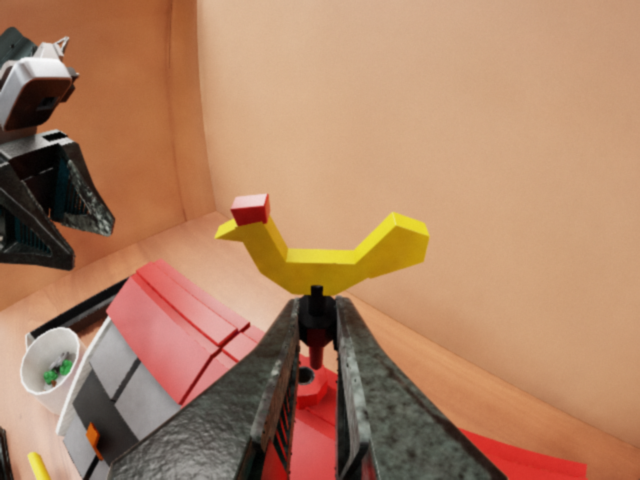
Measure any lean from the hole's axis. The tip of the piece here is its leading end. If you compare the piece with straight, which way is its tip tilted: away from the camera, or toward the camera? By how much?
Away from the camera, 11 degrees
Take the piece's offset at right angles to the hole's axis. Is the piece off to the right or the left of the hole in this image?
The right
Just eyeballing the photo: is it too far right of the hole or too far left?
It's too far right.
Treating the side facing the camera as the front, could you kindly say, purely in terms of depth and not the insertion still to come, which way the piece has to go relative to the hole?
Toward the front
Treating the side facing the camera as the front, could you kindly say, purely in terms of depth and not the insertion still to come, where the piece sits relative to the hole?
Behind it
